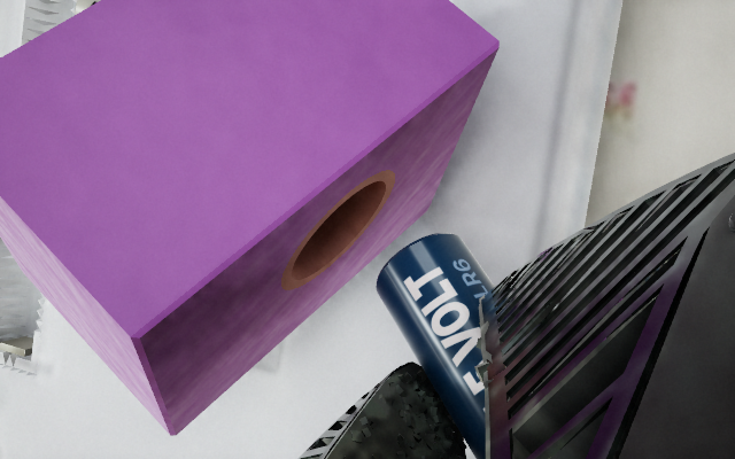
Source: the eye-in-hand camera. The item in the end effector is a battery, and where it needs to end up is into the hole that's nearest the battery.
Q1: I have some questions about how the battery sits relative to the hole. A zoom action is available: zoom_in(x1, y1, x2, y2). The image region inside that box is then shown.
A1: zoom_in(170, 79, 550, 459)
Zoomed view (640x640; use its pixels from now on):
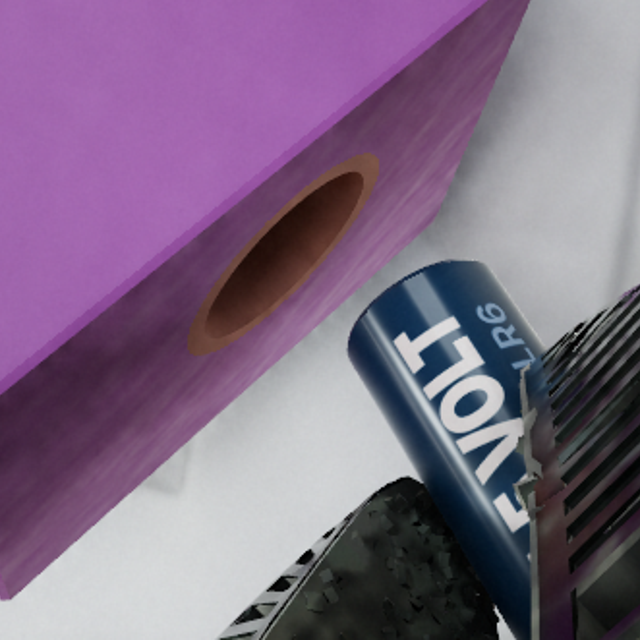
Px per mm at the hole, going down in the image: 12.1
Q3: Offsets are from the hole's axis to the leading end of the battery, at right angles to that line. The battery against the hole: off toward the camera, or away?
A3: away
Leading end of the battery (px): (416, 309)
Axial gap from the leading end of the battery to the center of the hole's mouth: 10.6 mm
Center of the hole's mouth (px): (286, 256)
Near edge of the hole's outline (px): (262, 237)
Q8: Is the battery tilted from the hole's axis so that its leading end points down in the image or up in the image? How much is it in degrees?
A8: Up, 13°
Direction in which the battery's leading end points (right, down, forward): [-0.45, -0.73, 0.51]
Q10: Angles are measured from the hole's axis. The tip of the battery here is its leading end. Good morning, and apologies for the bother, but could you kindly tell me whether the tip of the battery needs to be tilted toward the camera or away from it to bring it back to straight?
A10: Toward
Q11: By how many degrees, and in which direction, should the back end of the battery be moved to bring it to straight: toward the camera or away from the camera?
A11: 18°, away from the camera
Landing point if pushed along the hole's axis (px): (327, 226)
